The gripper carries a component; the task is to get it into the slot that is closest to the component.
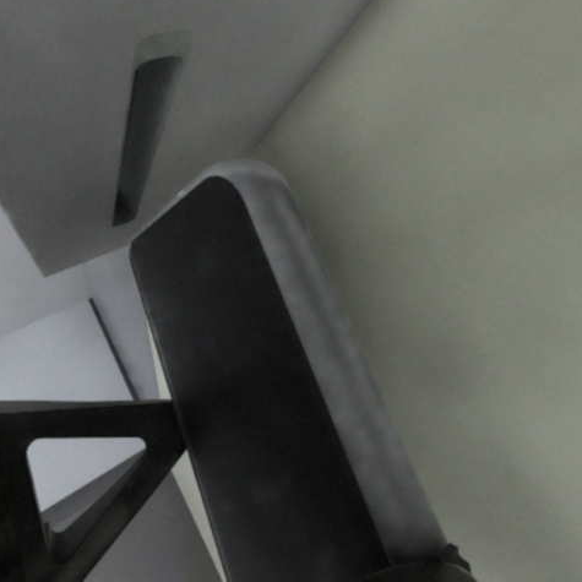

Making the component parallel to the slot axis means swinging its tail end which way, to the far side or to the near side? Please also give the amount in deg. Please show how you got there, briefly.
If it were straight, the component would be seen about 71° from end-on
It's seen about 77° from end-on
Its tail end leans 77 - 71 = 6° to the far side, so its leading end points to the near side
=> near side, 6°
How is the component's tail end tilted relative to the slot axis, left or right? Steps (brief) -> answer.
Leading end at (169, 207)
50 mm back along its center line: (226, 375)
If it were straight, that would be at (260, 371)
The difference has a component of 32.0 px left
At about 3.82 px/mm, that's 32.0 / 3.82 = 8.4 mm
Its tail end leans asin(8.4 / 50) = 10° that way, so its leading end points right
=> left
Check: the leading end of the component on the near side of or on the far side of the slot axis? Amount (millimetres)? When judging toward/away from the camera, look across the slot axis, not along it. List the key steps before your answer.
Leading end at (169, 207), slot at (135, 172)
Gap along the axis ≈ 15.0 mm
Pushed straight in, it lands at (148, 170)
Its miss has a component of 4.3 px to the far side
Scale that way ≈ 1.5 px/mm
Offset = 4.3 / 1.5 = 2.9 mm
=> far side, 2.9 mm
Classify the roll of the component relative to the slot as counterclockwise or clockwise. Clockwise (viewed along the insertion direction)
clockwise
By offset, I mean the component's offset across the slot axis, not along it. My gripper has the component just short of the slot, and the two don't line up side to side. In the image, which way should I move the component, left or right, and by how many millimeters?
Left, 4.0 mm
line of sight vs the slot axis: 61°
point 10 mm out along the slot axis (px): (149, 198)
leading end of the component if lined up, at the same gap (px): (156, 211)
